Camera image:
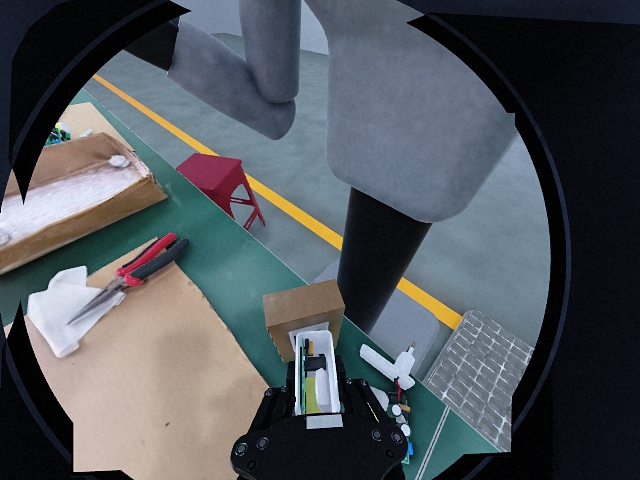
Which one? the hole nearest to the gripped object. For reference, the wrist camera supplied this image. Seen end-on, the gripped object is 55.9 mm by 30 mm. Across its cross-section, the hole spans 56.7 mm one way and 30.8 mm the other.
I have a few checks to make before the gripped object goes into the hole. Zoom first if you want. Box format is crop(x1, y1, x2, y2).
crop(250, 280, 410, 440)
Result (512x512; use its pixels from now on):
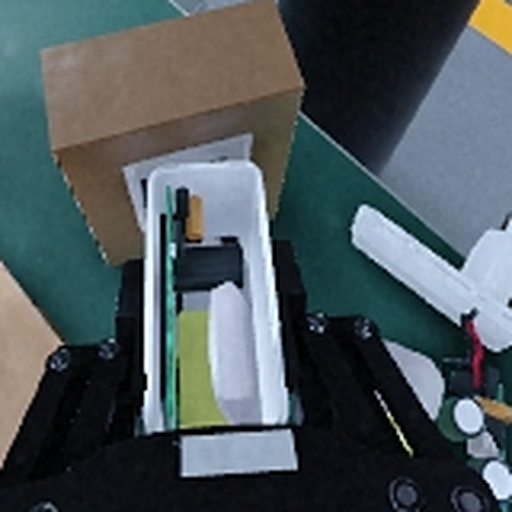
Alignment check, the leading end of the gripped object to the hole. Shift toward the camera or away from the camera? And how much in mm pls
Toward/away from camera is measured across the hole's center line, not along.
Can't tell exactly from this view: somewhere between 11.0 mm toward and 2.0 mm away. I'd look again from closer, or from another side.
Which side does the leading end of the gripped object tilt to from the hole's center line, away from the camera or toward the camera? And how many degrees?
Away, 11.5°
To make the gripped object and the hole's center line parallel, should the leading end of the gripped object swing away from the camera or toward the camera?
Toward
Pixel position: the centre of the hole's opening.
(191, 187)
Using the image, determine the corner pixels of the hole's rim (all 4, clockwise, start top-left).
(131, 169), (244, 139), (239, 201), (147, 227)
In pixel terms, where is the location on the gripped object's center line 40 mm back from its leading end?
(212, 375)
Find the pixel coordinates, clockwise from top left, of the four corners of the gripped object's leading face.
(152, 165), (254, 159), (248, 252), (162, 258)
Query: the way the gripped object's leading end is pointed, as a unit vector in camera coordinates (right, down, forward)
[-0.07, -0.62, 0.78]
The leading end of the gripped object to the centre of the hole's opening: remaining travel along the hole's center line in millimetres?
7.8 mm
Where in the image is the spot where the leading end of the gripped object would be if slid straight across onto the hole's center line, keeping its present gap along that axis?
(197, 214)
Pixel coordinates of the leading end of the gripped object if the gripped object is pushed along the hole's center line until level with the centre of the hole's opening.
(198, 185)
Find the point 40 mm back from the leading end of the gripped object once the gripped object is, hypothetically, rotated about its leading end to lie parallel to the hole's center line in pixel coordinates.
(242, 375)
